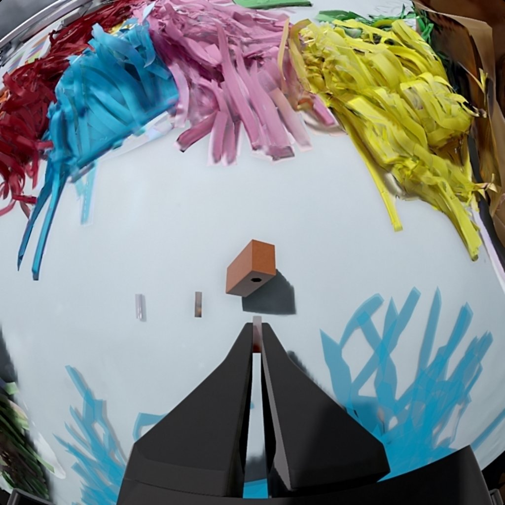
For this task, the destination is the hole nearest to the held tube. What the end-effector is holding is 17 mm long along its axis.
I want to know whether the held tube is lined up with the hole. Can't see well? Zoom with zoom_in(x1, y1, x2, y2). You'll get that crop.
zoom_in(200, 260, 320, 380)
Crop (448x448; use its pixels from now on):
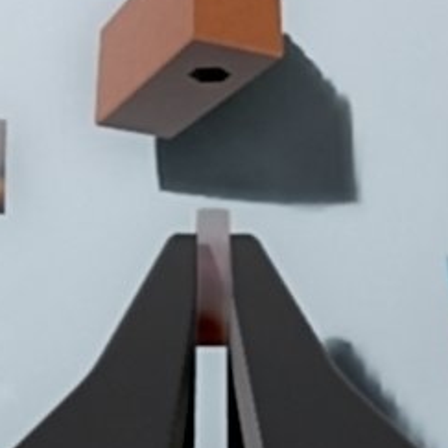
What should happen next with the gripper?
Tilt the held tube's rear end 6° to the near side, pivoting on its leading end. Shift the held tube 1 mm left and 2 mm to the near side. Then slide it straight in.
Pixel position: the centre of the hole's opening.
x=209, y=75
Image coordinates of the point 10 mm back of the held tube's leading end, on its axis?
x=212, y=291
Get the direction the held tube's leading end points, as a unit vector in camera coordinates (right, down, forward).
[0.01, -0.92, 0.40]
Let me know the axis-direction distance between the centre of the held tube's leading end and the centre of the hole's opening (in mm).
17 mm
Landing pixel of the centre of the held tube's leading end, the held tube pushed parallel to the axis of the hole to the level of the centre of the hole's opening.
x=213, y=82
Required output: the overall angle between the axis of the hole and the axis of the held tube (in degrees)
6°
